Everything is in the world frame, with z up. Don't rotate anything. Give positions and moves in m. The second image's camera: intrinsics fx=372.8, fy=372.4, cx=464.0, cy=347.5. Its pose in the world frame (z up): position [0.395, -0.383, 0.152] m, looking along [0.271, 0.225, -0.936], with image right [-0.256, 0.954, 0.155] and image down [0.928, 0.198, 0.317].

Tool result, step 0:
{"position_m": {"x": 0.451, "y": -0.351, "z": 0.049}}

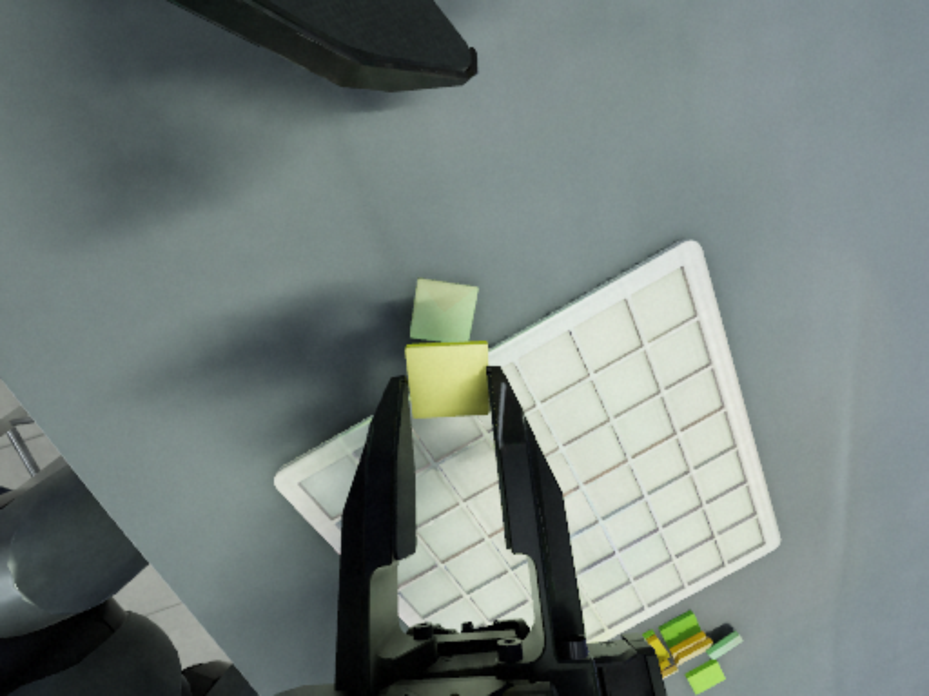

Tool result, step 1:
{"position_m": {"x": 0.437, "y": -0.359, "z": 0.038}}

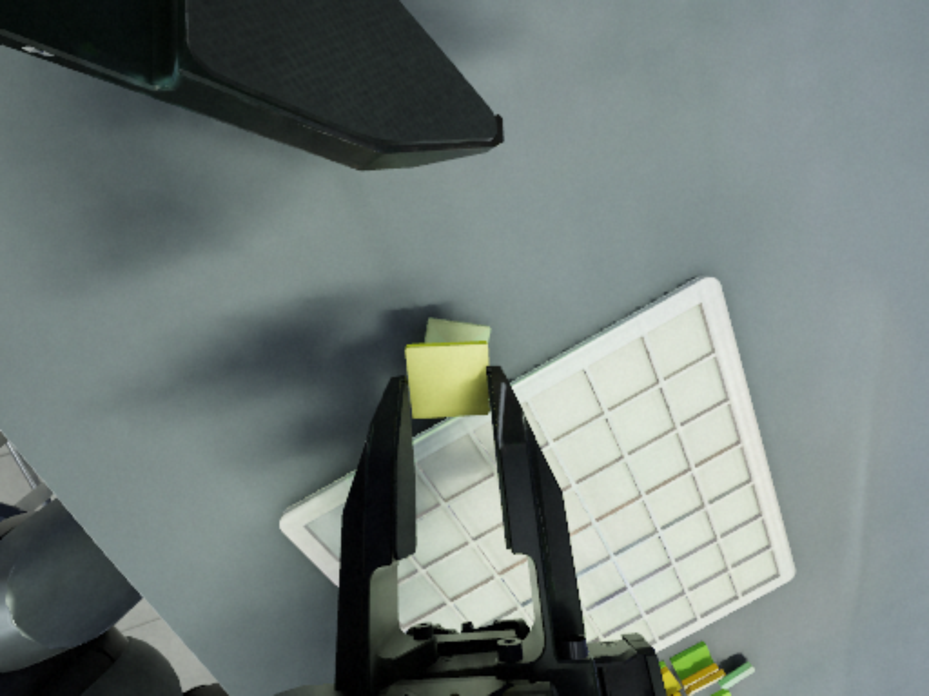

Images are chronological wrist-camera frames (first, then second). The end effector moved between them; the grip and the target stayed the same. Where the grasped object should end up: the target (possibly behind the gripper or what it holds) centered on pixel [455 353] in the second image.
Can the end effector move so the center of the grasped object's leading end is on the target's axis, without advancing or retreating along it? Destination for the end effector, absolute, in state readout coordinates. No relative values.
{"x": 0.438, "y": -0.352, "z": 0.038}

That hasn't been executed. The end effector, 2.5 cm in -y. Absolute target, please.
{"x": 0.437, "y": -0.384, "z": 0.038}

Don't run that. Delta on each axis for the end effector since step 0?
{"x": -0.014, "y": -0.008, "z": -0.011}
